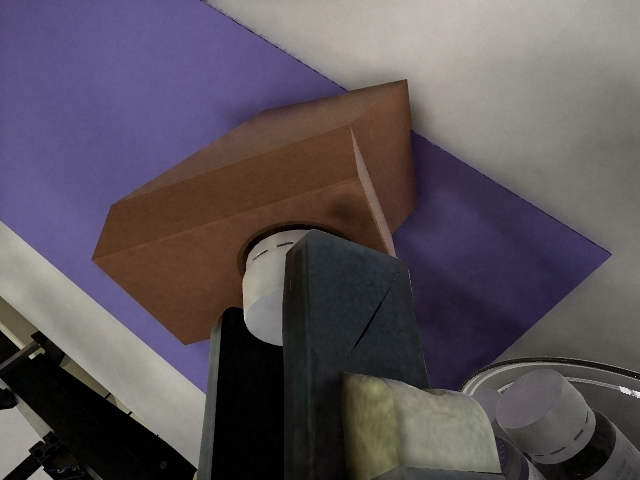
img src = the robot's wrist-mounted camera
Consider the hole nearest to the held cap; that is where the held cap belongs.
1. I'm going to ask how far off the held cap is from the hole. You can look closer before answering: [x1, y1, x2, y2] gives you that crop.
[200, 150, 390, 340]
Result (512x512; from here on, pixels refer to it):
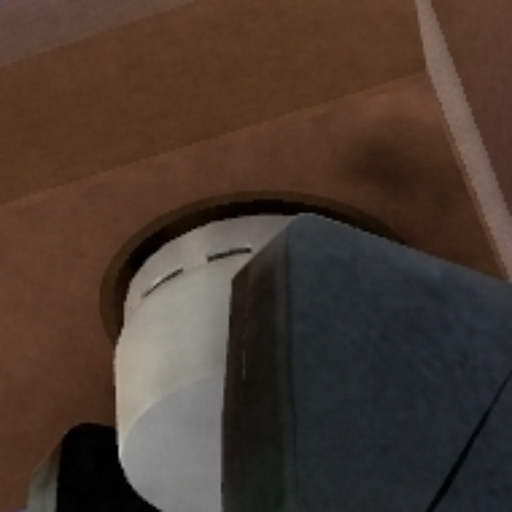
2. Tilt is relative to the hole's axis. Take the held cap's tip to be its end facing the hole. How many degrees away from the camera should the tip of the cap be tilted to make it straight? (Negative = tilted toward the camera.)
2°
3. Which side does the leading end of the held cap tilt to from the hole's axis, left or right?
left
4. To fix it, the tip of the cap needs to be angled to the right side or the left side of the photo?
It needs to be angled to the right side.
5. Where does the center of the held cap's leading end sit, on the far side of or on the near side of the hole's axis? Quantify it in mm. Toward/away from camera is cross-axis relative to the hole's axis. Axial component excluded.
near side, 1.6 mm
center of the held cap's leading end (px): [261, 306]
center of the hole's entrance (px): [264, 308]
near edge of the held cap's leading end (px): [259, 213]
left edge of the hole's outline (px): [112, 312]
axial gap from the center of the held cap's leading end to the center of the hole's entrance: 1.2 mm
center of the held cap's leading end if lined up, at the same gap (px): [264, 319]
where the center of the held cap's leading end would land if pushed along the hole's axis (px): [261, 294]
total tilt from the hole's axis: 3°
